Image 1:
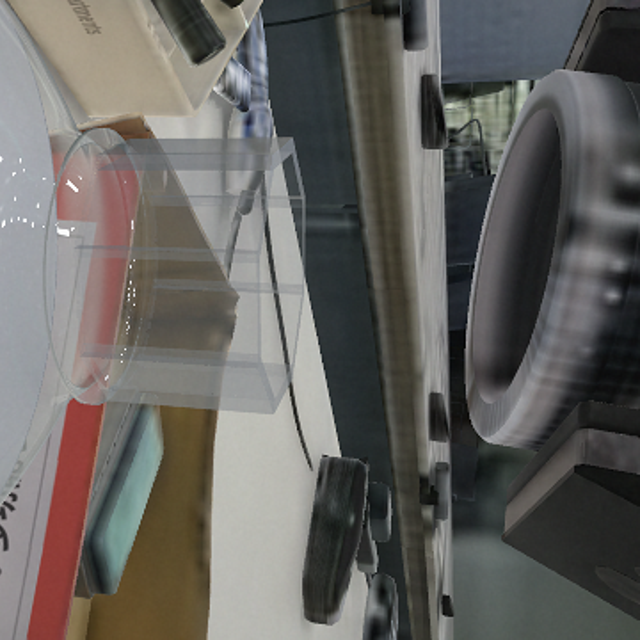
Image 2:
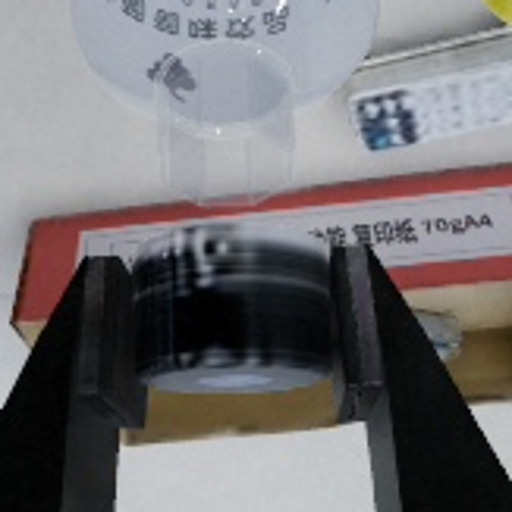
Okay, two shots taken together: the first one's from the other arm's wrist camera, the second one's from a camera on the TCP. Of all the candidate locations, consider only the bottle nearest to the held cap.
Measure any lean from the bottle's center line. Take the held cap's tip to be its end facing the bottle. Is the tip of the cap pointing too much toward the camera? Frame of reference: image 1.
Yes

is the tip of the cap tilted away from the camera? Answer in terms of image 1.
no
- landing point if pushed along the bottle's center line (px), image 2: (227, 157)
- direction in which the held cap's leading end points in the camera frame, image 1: [-0.97, -0.16, 0.16]
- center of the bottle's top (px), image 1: (284, 275)
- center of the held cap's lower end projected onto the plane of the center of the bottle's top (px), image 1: (279, 253)
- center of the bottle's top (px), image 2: (226, 170)

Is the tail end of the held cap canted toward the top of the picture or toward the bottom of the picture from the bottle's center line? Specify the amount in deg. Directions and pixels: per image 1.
down, 7°

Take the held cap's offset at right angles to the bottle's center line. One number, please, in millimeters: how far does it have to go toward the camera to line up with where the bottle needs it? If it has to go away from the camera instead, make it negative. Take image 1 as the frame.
-3.3 mm
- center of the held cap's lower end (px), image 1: (512, 258)
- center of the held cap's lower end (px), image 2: (230, 254)
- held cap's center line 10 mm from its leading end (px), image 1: (635, 276)
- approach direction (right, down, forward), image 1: [-0.93, -0.05, 0.36]
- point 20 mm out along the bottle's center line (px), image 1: (511, 282)
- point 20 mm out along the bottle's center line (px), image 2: (229, 266)
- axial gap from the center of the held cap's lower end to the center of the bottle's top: 19.9 mm
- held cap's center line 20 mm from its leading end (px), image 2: (233, 379)
